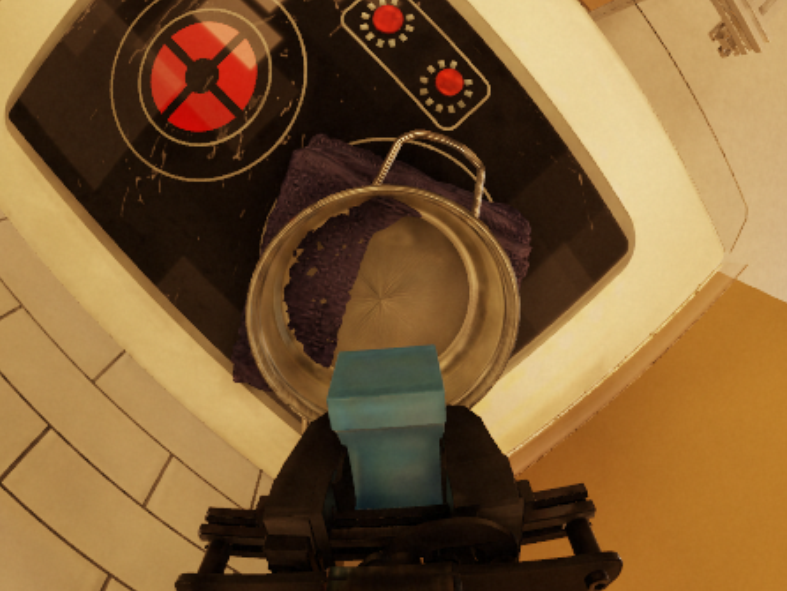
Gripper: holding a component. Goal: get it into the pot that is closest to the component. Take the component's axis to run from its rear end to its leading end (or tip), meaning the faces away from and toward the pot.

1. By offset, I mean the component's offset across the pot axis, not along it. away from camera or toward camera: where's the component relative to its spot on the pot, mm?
away from camera, 26.7 mm

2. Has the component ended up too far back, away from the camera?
Yes

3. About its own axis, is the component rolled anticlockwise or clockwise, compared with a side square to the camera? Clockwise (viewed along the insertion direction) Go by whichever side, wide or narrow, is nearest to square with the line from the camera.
anticlockwise

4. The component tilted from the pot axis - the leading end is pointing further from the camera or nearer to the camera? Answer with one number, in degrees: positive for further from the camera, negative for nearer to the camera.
+1.3

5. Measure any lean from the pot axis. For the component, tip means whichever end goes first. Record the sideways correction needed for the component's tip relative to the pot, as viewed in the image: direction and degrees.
Left, 4.4°
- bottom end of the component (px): (394, 432)
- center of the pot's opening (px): (385, 328)
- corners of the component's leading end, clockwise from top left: (338, 350), (435, 343), (441, 496), (361, 501)
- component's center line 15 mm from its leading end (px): (394, 461)
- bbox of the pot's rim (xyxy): [252, 191, 515, 436]
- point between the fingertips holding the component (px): (395, 432)
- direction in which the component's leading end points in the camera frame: [0.05, -0.27, 0.96]
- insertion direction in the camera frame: [-0.03, -0.28, 0.96]
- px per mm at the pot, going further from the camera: 2.6
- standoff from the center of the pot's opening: 24.9 mm
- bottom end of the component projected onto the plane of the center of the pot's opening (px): (389, 393)
